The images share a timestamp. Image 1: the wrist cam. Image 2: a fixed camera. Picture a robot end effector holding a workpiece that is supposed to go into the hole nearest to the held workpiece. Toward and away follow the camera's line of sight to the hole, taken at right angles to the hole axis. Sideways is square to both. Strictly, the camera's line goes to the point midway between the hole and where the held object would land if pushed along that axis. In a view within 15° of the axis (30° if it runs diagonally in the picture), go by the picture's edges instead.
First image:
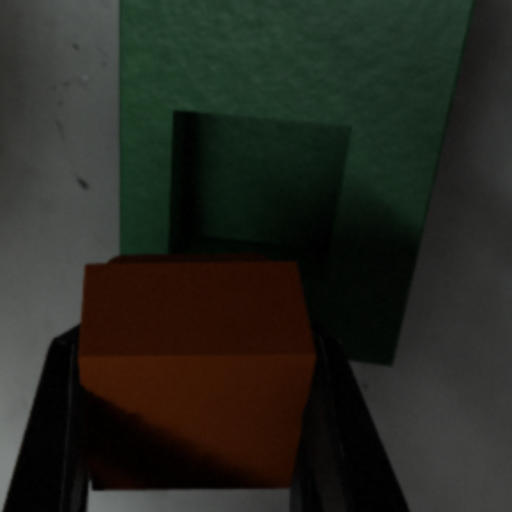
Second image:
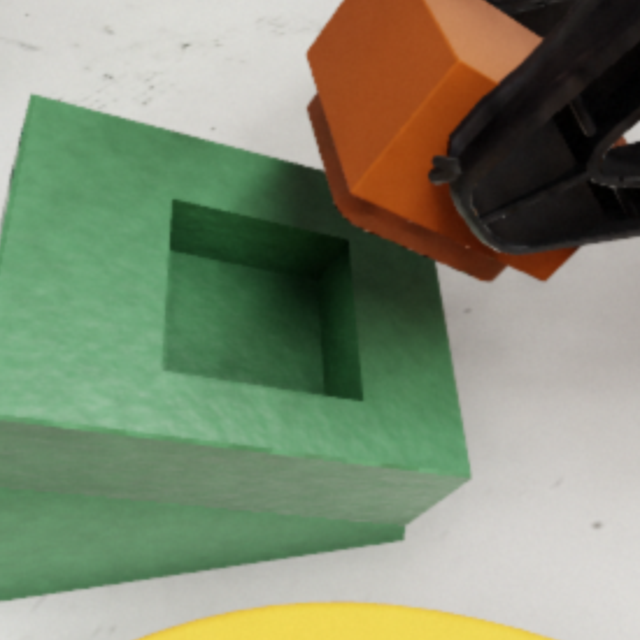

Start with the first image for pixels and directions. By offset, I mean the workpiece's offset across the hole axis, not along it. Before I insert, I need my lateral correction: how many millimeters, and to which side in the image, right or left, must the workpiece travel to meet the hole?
5 mm, right
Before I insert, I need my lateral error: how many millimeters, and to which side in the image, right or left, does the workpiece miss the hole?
5 mm, left
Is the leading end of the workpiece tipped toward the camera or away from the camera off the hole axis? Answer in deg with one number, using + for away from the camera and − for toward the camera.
-9
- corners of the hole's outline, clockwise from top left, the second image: (172, 198), (348, 239), (363, 401), (161, 370)
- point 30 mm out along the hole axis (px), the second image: (340, 188)
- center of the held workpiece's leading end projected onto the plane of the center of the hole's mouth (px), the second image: (289, 333)
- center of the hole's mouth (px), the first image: (252, 199)
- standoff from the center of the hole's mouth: 38 mm
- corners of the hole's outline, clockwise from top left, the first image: (173, 109), (351, 126), (326, 282), (167, 262)
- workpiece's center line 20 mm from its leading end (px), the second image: (494, 78)
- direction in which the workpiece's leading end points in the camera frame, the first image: [0.00, -0.71, 0.71]
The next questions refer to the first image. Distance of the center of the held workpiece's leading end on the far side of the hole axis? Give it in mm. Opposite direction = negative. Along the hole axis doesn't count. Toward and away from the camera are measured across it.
5
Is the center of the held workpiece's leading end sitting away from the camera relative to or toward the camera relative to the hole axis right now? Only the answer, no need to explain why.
away
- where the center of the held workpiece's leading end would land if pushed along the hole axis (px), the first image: (220, 214)
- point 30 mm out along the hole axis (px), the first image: (233, 272)
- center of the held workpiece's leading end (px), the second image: (397, 192)
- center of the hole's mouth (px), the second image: (265, 297)
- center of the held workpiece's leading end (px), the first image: (186, 313)
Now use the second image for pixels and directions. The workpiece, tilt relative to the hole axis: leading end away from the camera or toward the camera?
toward
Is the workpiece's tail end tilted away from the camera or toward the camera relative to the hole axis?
away
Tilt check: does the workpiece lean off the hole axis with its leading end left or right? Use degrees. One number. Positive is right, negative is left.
-3
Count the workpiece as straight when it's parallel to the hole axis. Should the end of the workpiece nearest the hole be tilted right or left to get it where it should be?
right
